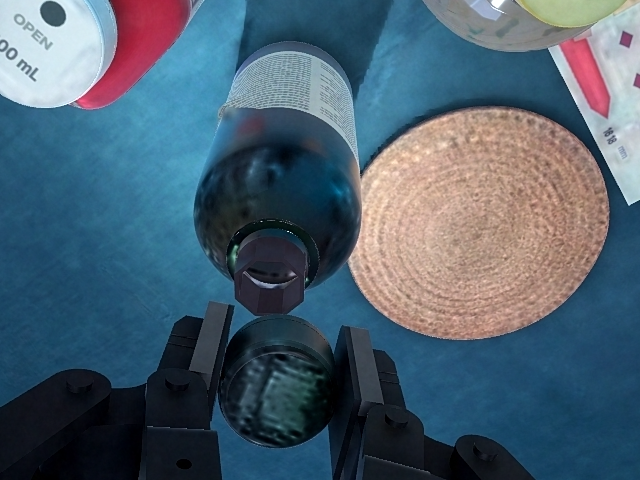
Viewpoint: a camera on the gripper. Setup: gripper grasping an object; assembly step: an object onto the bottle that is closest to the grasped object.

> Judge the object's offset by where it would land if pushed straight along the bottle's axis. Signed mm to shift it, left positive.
5.1 mm
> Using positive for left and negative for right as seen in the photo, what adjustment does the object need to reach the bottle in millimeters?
+5.1 mm
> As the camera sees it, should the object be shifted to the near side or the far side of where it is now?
the far side
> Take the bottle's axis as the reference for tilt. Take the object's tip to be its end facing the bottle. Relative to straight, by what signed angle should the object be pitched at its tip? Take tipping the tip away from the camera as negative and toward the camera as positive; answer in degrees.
+13°
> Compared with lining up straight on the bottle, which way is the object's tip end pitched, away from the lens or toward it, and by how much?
Away from the lens, 13°
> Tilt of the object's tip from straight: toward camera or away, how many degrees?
Away, 13°
